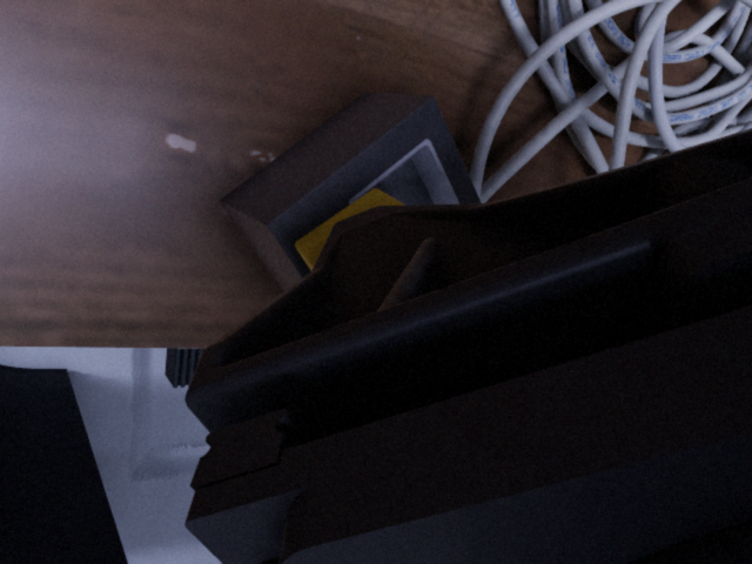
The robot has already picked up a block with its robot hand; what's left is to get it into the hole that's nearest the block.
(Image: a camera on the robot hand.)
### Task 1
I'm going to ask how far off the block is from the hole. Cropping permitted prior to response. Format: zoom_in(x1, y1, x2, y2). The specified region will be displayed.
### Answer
zoom_in(110, 100, 530, 520)
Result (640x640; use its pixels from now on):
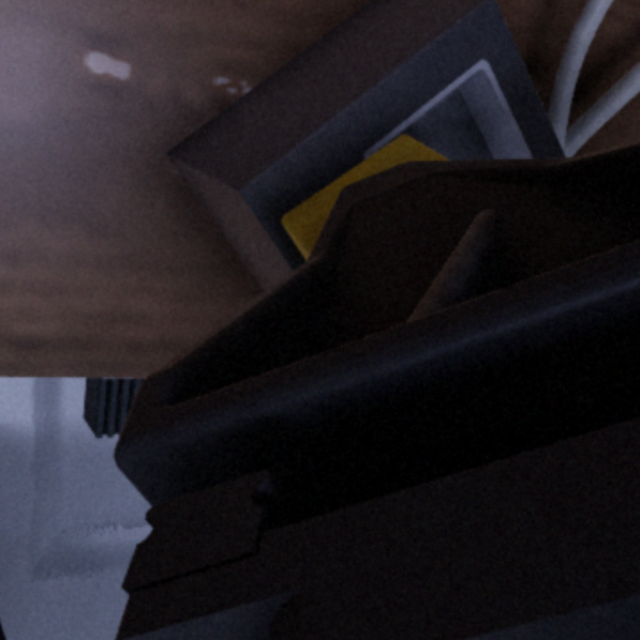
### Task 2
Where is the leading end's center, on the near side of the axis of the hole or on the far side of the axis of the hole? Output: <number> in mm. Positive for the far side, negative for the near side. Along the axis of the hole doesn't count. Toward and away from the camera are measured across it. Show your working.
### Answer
Leading end at (376, 232), hole at (459, 171)
Gap along the axis ≈ 5.2 mm
Pushed straight in, it lands at (361, 225)
Its miss has a component of 71.9 px to the near side
Scale that way ≈ 4.72 px/mm
Offset = 71.9 / 4.72 = 15.2 mm
Final answer: -15.2
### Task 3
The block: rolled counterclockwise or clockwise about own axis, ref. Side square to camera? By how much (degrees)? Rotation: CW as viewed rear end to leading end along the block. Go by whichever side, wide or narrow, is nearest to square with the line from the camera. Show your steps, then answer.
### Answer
Across its leading end, its midline runs from (315, 275) to (436, 190)
Square to the camera, that would run from (327, 288) to (425, 175)
So it's rolled about 16° clockwise
Final answer: Clockwise, 16°
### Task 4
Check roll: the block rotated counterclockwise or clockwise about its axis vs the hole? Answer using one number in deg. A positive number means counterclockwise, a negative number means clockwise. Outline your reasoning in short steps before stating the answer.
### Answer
Across its leading end, its midline runs from (315, 275) to (436, 190)
Matched to the hole, that would run from (315, 275) to (436, 189)
So it's rolled about 0°
Final answer: 0
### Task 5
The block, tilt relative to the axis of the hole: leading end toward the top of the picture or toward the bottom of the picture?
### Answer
Up
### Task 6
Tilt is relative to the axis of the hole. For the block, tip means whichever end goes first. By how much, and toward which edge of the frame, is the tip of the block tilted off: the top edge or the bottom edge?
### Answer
7° toward the top edge
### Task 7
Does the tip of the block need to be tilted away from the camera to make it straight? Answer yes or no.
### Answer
no
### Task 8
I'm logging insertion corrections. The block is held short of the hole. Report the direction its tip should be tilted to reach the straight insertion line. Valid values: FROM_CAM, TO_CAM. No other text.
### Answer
TO_CAM
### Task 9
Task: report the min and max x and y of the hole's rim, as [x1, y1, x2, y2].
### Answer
[369, 65, 539, 273]
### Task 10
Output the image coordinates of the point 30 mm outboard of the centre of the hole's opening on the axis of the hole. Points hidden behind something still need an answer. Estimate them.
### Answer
(569, 206)
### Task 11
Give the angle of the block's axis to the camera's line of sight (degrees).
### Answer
29°
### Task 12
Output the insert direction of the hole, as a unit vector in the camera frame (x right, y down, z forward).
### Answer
[-0.52, -0.27, 0.81]
